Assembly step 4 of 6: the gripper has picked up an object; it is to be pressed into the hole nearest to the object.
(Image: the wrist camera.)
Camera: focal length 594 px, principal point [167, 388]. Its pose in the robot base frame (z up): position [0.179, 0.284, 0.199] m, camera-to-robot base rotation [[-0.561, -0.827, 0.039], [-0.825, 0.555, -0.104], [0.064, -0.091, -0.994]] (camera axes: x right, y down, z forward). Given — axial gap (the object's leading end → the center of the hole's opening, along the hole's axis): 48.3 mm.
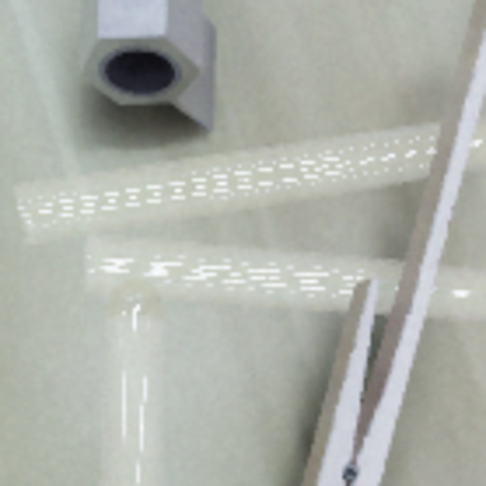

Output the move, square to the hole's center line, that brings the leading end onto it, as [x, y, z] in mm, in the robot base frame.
[0.2, 0.3, 2.2]
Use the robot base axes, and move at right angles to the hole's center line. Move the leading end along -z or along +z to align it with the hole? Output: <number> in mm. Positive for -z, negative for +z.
-2.2
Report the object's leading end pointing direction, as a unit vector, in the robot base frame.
[0.82, -0.57, 0.08]
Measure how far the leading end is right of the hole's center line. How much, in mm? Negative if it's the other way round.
+0.4
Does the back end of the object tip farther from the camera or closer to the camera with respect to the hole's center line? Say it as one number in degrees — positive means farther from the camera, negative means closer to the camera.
+4
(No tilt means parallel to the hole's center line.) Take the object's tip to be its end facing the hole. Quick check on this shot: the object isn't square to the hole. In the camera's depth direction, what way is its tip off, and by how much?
Toward the camera, 4°
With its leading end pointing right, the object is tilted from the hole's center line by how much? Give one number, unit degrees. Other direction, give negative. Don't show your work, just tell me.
0
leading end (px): [136, 279]
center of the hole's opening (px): [140, 73]
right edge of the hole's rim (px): [174, 75]
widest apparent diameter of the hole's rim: 69 px
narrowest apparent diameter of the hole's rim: 43 px
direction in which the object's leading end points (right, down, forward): [0.02, -1.00, 0.02]
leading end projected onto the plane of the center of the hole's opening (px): [141, 79]
